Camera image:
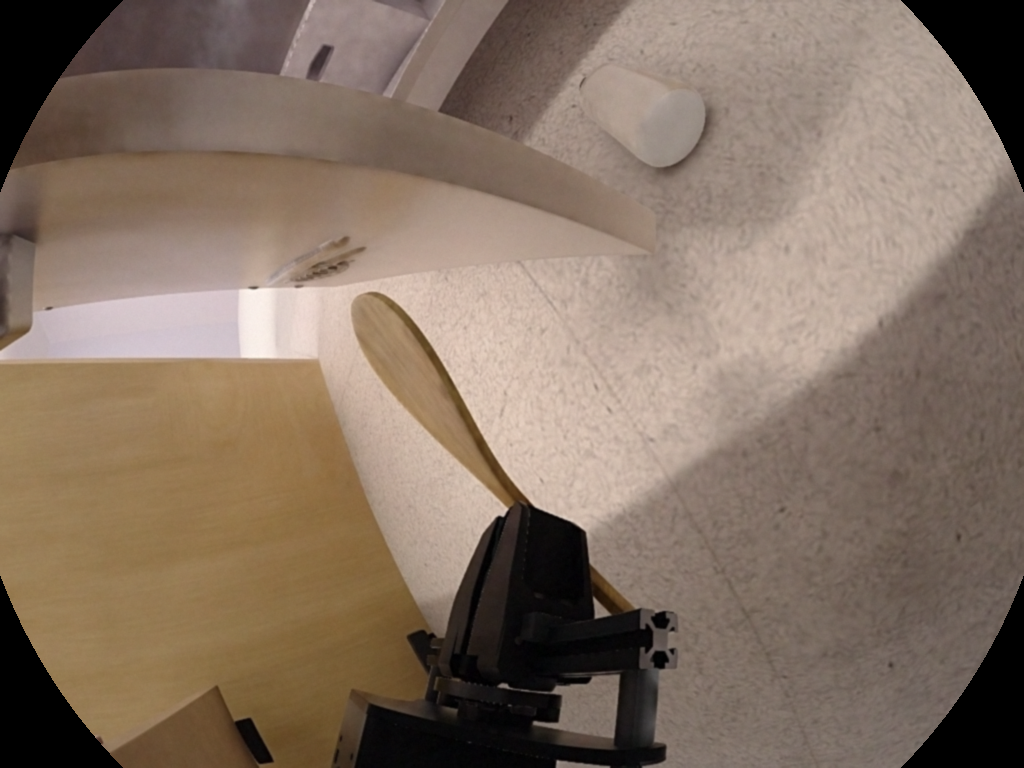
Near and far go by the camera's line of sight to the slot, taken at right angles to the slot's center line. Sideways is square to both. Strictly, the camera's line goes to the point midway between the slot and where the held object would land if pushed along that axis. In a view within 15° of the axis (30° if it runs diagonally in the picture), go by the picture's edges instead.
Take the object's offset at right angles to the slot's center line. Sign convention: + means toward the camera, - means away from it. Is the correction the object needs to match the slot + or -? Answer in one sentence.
The correction is +.
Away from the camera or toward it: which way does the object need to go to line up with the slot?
toward
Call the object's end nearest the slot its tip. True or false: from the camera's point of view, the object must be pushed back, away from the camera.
False
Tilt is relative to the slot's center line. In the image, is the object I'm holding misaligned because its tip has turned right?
No
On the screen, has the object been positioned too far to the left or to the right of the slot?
It has been positioned too far to the right.
